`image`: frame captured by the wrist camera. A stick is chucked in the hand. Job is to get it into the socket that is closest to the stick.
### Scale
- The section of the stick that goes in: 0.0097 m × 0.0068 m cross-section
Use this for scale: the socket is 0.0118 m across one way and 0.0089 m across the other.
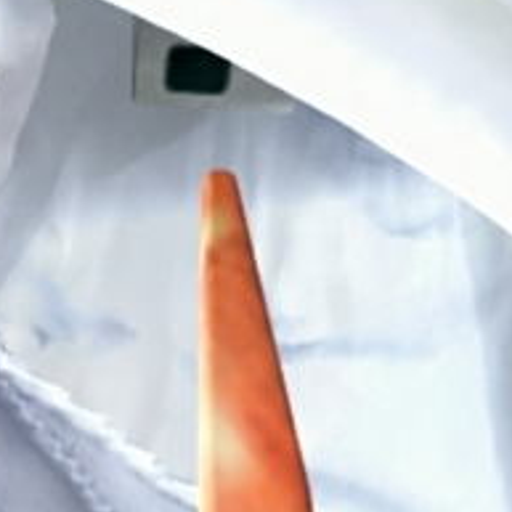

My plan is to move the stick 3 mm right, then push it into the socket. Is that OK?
Not yet. That move goes the wrong way. Swing the stick's rear end 3 degrees left and 5 degrees to the far side, pivoting on its leading end. Move the stick 3 mm left. Then push it straight in.
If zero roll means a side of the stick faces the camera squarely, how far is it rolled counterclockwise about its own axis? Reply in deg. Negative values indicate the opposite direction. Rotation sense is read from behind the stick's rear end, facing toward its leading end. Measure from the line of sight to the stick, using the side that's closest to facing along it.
-15
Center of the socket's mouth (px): (197, 70)
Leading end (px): (218, 183)
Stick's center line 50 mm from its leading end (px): (238, 363)
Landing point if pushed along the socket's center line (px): (215, 67)
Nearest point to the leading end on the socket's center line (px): (199, 185)
